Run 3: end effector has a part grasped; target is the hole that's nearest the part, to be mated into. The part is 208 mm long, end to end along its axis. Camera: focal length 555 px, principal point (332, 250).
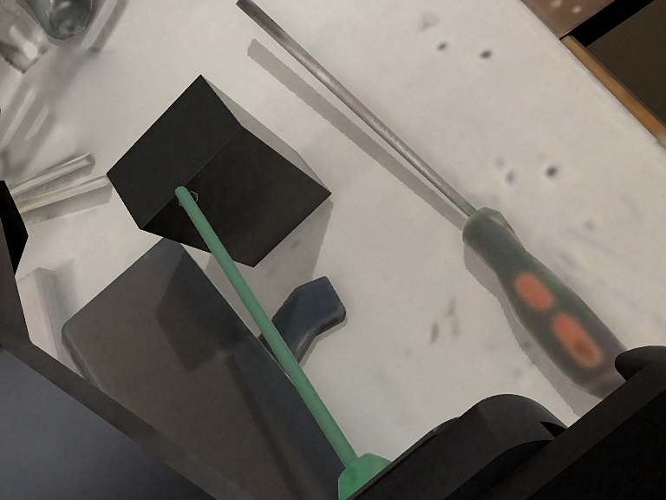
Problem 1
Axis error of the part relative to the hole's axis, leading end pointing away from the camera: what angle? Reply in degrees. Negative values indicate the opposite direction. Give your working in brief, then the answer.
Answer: If it were straight, the part would be seen about 52° from end-on
It's seen about 42° from end-on
Its rear end leans 52 - 42 = 10° nearer to the camera, so its leading end points further from the camera
Final answer: 10
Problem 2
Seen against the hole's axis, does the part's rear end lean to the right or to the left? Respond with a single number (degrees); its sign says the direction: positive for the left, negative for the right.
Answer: 1
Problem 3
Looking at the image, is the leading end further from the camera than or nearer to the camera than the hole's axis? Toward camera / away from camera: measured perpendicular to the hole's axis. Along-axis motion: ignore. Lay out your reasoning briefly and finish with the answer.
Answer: Leading end at (181, 191), hole at (188, 199)
Gap along the axis ≈ 2.1 mm
Pushed straight in, it lands at (178, 187)
Its miss has a component of 15.5 px nearer to the camera
Scale that way ≈ 1.58 px/mm
Offset = 15.5 / 1.58 = 9.8 mm
Final answer: nearer
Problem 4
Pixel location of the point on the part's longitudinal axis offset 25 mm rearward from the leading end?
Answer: (206, 231)
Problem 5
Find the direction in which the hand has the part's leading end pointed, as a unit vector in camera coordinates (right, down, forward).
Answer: [-0.52, -0.64, 0.57]
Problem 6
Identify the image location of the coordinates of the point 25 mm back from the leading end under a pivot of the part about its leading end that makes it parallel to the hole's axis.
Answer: (211, 236)
